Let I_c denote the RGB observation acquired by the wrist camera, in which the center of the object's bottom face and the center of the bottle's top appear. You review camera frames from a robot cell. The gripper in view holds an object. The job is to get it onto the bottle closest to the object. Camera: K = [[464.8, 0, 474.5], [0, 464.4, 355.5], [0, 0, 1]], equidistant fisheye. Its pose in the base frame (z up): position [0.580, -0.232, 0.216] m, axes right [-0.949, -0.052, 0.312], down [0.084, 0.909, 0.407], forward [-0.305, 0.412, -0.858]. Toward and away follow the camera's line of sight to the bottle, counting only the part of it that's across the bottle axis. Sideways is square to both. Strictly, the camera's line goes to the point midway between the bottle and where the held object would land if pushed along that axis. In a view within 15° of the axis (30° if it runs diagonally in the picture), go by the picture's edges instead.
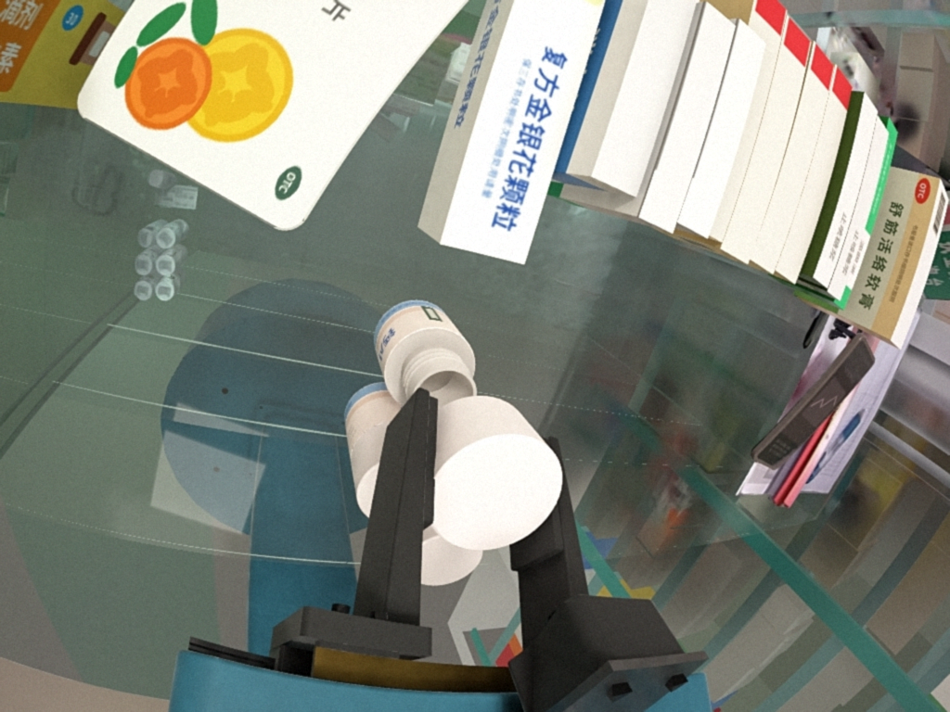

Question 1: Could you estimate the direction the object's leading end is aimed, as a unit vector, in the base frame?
[-0.04, 0.09, -0.99]
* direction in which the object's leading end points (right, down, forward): [-0.28, -0.32, 0.90]

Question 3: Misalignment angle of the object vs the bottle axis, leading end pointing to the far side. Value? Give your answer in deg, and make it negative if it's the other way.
+5.8

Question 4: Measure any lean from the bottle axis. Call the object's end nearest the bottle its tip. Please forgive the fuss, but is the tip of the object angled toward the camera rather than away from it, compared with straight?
No

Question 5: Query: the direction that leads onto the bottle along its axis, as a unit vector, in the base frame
[0.00, 0.00, -1.00]
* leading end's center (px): (471, 451)
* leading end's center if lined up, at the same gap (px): (473, 449)
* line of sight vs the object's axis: 34.8°

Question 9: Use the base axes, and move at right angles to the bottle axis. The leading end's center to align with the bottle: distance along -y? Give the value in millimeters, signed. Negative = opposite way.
+0.8
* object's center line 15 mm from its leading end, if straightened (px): (487, 480)
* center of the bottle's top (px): (444, 397)
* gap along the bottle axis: 35.3 mm
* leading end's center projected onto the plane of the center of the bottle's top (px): (444, 399)
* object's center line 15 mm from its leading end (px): (485, 476)
